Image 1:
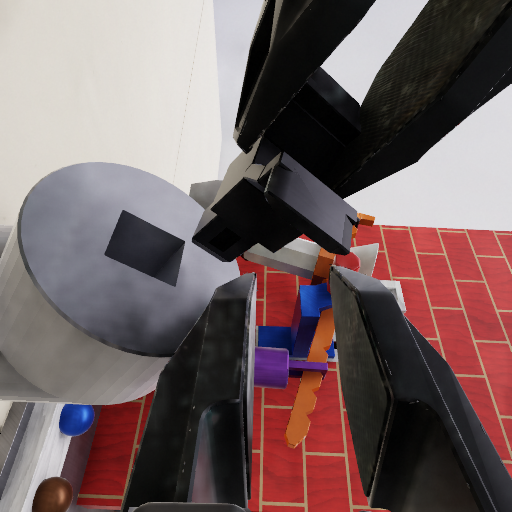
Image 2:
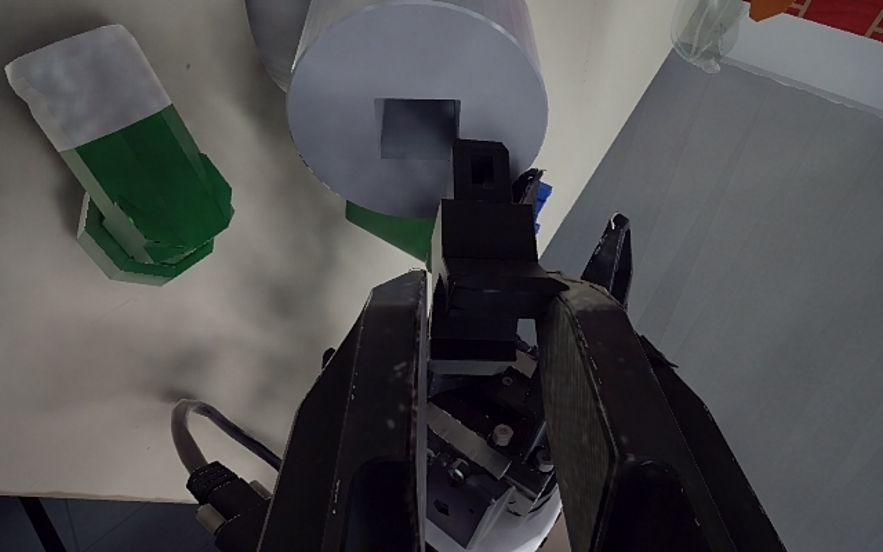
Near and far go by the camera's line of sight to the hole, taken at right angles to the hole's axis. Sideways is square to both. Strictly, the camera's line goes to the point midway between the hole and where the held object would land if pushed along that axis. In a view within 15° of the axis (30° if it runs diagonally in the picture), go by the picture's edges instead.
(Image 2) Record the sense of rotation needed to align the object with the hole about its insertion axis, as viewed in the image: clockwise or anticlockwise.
anticlockwise
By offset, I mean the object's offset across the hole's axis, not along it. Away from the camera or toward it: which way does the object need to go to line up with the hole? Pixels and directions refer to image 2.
away
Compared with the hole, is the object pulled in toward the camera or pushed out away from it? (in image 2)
Pulled in
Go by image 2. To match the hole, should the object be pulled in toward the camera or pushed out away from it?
Pushed out
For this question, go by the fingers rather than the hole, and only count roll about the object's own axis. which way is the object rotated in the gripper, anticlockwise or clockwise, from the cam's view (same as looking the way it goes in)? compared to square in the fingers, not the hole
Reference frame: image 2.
clockwise
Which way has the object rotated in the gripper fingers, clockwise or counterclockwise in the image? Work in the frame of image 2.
Clockwise
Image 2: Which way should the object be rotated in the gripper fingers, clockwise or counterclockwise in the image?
Counterclockwise
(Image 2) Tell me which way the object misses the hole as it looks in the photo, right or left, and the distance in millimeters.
Right, 13 millimeters
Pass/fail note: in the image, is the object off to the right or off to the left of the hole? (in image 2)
Off to the right
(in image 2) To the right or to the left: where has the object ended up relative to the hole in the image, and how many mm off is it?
To the right, 13 mm
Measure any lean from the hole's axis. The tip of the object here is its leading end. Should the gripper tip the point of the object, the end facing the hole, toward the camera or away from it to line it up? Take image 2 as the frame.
Away from it
